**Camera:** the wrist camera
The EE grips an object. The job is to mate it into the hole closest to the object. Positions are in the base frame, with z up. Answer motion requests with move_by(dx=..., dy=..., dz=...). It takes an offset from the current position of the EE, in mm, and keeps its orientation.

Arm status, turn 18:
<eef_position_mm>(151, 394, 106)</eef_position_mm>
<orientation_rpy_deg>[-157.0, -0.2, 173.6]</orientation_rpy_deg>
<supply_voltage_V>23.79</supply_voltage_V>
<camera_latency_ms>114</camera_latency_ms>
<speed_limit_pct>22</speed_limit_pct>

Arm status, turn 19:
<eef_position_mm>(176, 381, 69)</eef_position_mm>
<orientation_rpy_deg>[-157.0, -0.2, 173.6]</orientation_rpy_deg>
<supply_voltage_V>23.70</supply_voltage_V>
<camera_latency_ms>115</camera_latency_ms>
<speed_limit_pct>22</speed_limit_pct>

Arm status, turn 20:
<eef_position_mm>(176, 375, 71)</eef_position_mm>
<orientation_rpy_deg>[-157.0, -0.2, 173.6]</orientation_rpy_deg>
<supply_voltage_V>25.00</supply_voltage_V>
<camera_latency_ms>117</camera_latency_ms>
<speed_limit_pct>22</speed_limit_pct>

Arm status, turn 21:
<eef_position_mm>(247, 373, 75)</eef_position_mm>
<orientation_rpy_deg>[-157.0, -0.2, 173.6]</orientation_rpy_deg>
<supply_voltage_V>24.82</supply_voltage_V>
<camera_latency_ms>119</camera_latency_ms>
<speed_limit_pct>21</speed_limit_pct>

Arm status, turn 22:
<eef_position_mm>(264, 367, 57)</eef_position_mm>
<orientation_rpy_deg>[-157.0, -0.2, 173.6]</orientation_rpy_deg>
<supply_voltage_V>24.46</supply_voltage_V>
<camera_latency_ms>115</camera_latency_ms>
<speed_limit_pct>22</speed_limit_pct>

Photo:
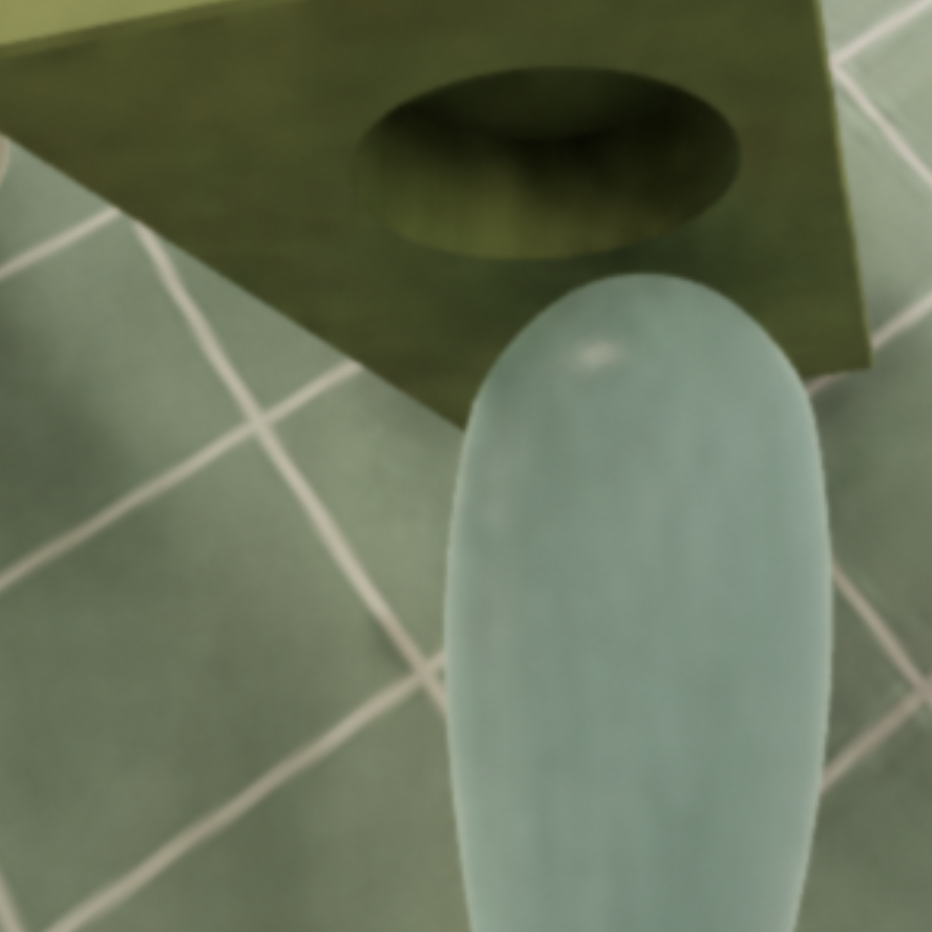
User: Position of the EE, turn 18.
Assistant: (151, 394, 106)
